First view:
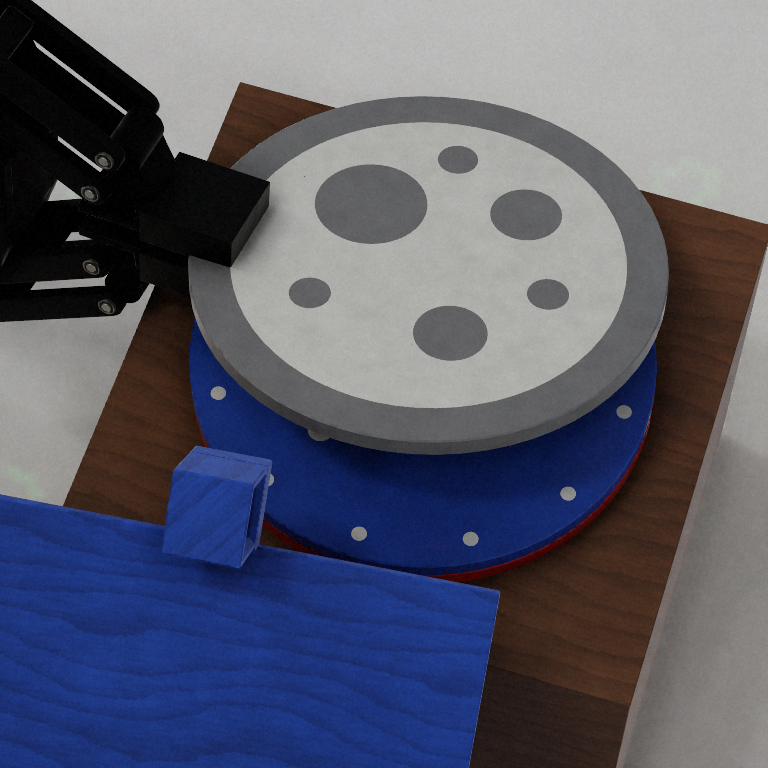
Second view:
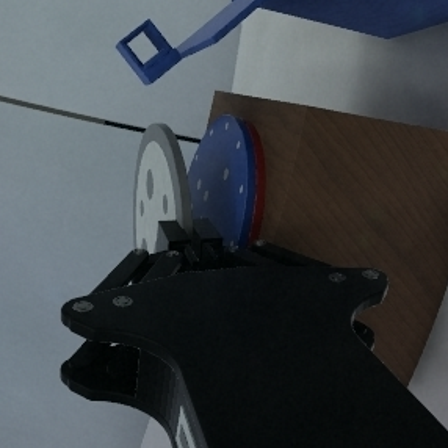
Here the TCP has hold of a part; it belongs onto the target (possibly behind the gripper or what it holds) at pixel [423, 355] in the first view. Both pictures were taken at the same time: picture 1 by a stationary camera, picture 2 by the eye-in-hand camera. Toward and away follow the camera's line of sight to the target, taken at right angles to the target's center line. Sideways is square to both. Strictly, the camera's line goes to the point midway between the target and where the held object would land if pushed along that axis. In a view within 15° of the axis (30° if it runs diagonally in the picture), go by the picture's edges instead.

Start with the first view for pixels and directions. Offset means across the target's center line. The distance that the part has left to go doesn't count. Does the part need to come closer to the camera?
Yes.

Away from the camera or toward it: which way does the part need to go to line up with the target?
toward

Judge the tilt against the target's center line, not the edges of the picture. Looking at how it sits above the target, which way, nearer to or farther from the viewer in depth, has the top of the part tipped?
Away from the viewer
